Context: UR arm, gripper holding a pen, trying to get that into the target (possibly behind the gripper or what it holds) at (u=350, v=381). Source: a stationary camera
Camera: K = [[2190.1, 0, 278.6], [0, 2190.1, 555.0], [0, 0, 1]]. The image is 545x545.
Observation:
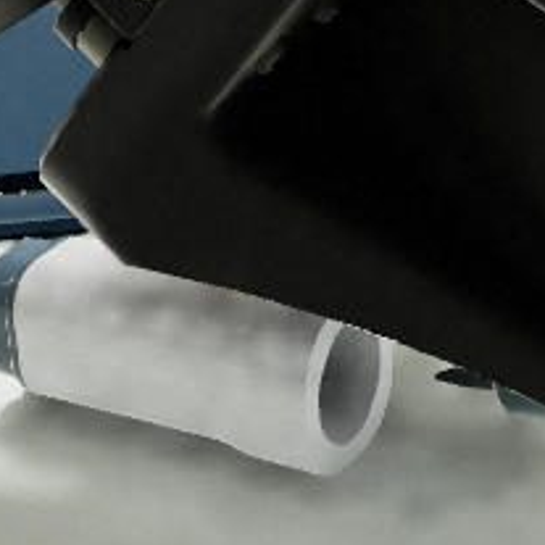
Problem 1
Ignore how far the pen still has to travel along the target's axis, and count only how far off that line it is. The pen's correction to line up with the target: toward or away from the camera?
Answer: Away
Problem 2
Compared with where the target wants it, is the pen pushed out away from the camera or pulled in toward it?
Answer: Pulled in
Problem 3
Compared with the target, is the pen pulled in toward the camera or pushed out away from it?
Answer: Pulled in
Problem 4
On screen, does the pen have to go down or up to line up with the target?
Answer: Down
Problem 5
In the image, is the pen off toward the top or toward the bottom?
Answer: Top
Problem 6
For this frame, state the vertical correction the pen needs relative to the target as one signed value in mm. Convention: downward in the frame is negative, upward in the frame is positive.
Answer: -2.0 mm
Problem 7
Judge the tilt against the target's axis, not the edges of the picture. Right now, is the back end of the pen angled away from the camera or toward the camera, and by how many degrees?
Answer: Toward the camera, 8.3 degrees
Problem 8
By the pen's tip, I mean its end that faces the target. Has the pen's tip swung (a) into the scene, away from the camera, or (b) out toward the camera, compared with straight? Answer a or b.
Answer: a
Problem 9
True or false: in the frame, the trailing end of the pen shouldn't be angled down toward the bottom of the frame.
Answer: False
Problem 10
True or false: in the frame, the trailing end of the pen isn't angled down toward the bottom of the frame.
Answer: True
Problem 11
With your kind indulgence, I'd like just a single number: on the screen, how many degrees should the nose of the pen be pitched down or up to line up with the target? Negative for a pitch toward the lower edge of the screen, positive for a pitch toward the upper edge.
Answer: +12.3°
